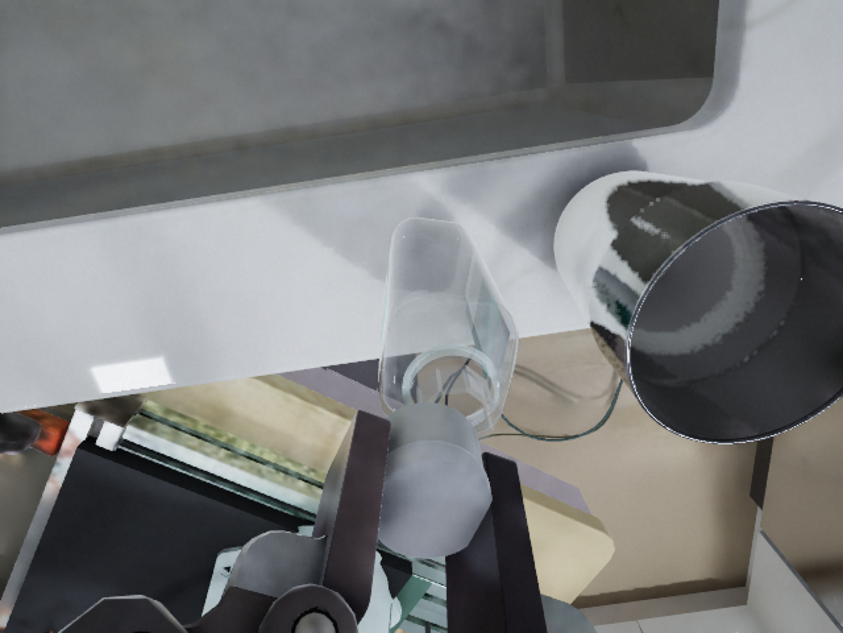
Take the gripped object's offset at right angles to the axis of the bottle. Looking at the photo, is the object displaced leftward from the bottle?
Yes
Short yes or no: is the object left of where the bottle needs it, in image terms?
Yes
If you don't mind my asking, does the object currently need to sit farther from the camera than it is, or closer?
closer
